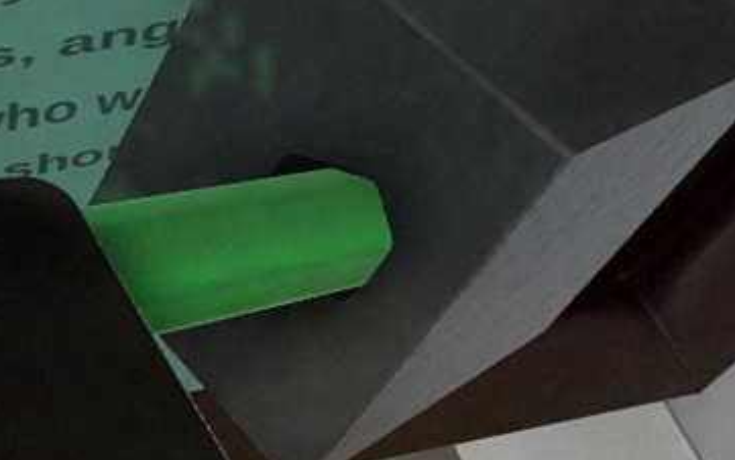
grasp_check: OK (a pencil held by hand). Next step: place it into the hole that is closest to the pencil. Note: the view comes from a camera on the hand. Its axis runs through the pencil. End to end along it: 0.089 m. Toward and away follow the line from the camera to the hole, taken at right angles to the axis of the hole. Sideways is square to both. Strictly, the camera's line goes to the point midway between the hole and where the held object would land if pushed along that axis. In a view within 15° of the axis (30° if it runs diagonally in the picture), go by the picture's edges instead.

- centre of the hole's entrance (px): (316, 227)
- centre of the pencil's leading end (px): (347, 226)
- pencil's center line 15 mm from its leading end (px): (194, 256)
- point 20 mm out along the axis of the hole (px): (149, 298)
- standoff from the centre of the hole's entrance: 6 mm
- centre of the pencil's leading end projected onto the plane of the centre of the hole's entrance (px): (389, 208)
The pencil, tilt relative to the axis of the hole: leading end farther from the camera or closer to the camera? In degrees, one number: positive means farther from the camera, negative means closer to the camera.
-5
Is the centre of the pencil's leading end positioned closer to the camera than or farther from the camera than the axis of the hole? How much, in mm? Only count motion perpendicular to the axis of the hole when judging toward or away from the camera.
closer, 7 mm
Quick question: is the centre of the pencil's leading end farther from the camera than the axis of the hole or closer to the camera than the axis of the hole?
closer
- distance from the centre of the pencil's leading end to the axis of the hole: 7 mm
